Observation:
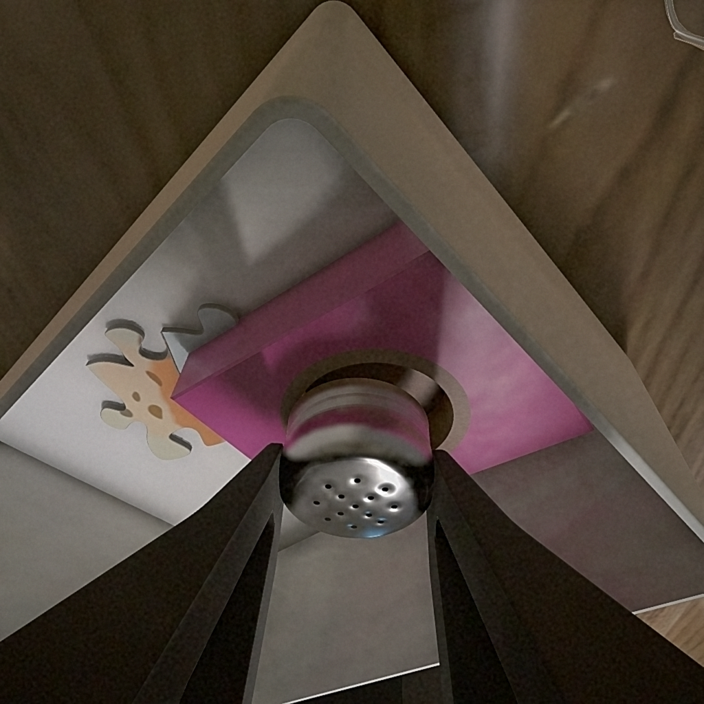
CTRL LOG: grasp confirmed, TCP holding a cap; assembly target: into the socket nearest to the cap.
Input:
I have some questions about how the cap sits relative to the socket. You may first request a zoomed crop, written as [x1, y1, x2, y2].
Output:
[170, 150, 560, 540]
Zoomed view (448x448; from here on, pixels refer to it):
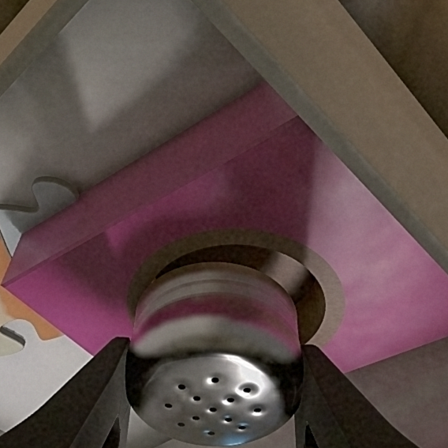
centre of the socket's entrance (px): (235, 310)
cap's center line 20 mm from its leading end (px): (213, 404)
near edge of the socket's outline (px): (237, 244)
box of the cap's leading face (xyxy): [135, 261, 296, 372]
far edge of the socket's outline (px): (233, 365)
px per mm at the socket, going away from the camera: 3.2
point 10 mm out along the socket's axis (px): (234, 349)
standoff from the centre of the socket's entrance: 1.5 mm
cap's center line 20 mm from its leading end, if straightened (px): (212, 406)
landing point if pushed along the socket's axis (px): (216, 316)

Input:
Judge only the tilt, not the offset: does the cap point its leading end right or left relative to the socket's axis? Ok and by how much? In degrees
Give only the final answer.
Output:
0 degrees

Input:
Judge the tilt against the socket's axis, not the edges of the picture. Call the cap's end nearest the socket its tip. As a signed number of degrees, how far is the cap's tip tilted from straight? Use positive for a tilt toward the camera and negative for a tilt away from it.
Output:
-2°

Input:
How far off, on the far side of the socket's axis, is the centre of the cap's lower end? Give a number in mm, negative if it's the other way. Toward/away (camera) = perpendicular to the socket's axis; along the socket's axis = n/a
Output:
1.8

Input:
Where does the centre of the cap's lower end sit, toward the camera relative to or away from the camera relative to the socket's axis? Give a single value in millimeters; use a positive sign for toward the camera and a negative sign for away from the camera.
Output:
-1.8

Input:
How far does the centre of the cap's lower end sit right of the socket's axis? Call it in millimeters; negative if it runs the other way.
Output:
-3.9

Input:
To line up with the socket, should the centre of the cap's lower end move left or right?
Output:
right
